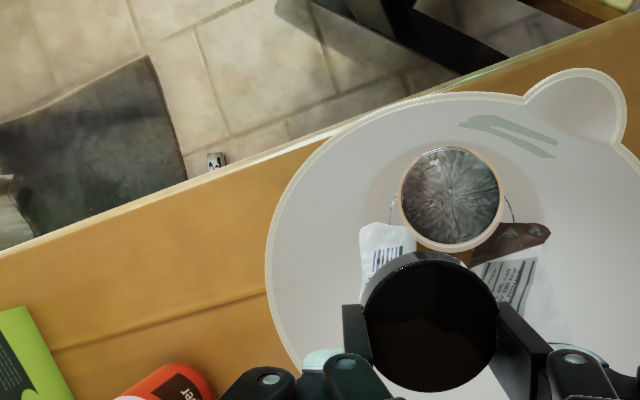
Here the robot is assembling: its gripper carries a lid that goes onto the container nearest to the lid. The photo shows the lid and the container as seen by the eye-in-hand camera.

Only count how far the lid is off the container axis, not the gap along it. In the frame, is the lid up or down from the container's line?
It's down from the line in the frame.
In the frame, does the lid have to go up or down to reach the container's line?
It has to go up in the frame.
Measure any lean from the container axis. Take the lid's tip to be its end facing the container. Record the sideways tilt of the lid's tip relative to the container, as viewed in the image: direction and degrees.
Left, 14°
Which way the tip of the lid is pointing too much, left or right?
It points too much to the left.
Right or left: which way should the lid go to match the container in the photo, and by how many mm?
Right, 7.6 mm
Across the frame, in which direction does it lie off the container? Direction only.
left
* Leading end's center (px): (423, 313)
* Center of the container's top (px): (449, 197)
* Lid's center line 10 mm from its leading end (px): (429, 325)
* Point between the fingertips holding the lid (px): (423, 326)
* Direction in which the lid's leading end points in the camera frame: [0.02, -0.14, 0.99]
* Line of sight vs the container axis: 6°
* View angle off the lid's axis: 24°
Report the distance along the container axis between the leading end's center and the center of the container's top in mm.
Hard to tell from nearly end-on: about 39 to 60 mm. A look from the side would settle it.
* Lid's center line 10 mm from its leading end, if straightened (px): (422, 324)
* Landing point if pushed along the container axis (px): (427, 280)
